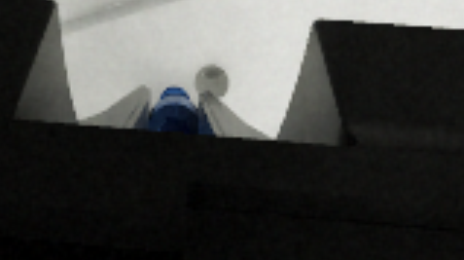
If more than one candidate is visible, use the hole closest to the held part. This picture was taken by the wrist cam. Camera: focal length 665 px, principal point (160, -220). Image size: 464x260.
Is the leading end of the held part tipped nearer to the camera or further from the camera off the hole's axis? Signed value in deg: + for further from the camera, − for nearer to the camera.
11.8
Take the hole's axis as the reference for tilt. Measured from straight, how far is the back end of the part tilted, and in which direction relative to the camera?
11.8°, toward the camera
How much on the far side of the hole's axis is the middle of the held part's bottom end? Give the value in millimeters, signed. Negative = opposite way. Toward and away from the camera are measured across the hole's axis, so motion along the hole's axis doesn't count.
4.2
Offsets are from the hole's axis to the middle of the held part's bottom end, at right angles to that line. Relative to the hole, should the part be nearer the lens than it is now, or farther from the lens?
Nearer
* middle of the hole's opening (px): (211, 83)
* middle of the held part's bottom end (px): (174, 102)
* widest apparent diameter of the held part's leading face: 35 px
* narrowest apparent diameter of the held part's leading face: 31 px
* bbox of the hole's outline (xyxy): [194, 65, 228, 100]
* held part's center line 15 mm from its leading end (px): (173, 117)
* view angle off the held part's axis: 12.2 deg
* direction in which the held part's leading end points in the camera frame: [0.04, 0.24, 0.97]
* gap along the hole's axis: 2.8 mm
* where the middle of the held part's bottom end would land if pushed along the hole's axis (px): (175, 97)
